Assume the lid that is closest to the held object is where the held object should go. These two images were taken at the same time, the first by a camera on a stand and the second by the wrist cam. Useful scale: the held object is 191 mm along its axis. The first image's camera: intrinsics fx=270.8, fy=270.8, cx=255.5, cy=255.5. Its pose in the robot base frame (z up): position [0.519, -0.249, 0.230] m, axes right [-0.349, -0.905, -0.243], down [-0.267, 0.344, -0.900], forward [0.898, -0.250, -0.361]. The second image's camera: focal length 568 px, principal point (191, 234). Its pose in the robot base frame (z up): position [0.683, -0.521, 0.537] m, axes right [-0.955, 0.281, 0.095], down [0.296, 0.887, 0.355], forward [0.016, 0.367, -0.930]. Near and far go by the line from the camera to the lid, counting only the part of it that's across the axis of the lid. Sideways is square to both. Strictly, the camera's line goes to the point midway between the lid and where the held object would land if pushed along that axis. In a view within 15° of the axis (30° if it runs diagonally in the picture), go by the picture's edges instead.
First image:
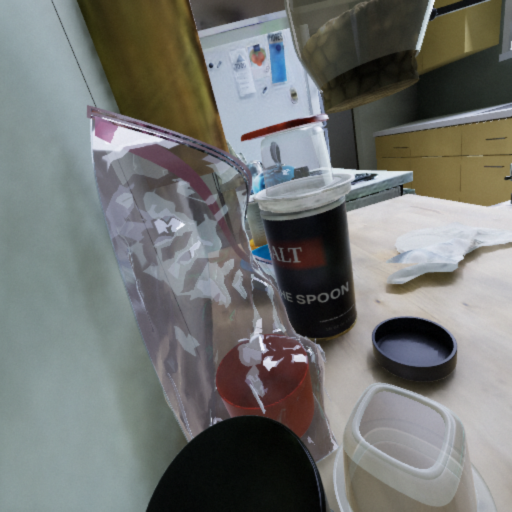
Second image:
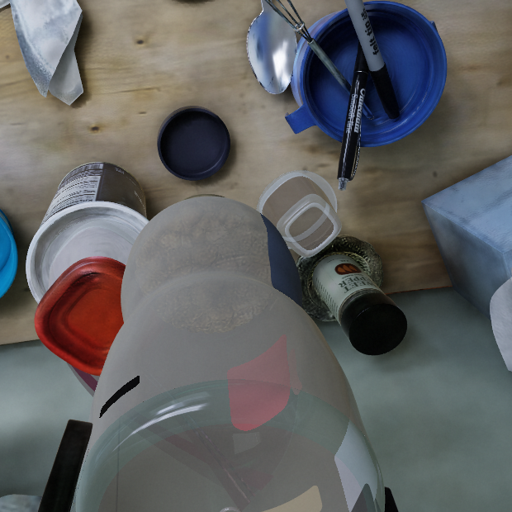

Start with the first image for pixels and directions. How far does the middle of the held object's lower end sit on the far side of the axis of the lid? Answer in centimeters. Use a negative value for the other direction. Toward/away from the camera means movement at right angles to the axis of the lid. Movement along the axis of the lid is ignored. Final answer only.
0.48
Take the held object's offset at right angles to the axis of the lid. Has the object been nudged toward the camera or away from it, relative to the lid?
Away from it
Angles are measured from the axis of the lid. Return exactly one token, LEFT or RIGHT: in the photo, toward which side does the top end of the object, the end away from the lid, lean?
LEFT
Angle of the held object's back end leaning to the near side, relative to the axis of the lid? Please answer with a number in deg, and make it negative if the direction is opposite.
-3.8
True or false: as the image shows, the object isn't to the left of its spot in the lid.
False
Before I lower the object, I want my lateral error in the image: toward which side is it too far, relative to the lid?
The left.
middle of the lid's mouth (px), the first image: (411, 338)
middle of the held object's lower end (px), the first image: (369, 98)
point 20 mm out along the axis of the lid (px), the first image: (410, 320)
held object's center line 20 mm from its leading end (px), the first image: (364, 64)
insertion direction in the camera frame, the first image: [0.24, 0.90, 0.36]
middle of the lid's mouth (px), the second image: (194, 145)
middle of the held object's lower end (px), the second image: (205, 241)
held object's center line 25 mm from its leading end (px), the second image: (207, 260)
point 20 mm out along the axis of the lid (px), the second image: (196, 150)
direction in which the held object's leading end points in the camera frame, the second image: [-0.01, -0.38, 0.93]
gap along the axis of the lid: 19.48 cm
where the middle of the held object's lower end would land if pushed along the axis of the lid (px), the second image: (179, 160)
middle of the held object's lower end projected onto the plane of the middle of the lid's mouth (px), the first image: (388, 333)
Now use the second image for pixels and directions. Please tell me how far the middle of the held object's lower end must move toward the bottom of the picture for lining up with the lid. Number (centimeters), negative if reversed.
-1.37
